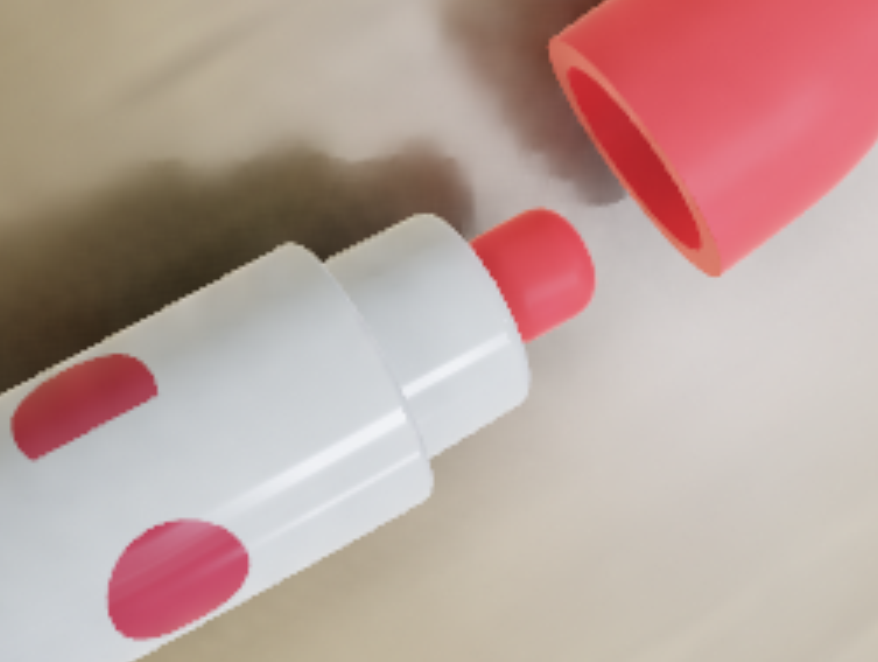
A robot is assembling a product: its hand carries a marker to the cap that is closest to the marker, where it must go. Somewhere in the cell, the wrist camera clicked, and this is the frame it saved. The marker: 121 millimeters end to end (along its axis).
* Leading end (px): [576, 247]
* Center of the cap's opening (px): [634, 159]
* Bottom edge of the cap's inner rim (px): [699, 251]
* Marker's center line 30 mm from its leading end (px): [132, 493]
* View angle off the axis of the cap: 79°
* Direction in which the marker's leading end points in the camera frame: [0.88, -0.46, 0.13]
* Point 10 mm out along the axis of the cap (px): [499, 256]
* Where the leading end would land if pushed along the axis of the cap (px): [654, 191]
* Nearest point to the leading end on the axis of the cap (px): [555, 216]

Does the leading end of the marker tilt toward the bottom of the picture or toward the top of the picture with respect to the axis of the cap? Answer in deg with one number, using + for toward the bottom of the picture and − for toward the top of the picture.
6

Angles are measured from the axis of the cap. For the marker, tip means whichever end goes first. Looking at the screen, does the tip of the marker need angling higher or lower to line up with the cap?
Higher

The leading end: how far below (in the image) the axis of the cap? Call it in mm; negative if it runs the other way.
2.3

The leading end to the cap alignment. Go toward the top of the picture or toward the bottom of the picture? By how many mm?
Up, 2.3 mm

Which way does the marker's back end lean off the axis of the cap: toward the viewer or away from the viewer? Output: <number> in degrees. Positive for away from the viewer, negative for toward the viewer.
-11

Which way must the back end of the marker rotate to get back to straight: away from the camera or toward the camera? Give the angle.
Away from the camera, 11°
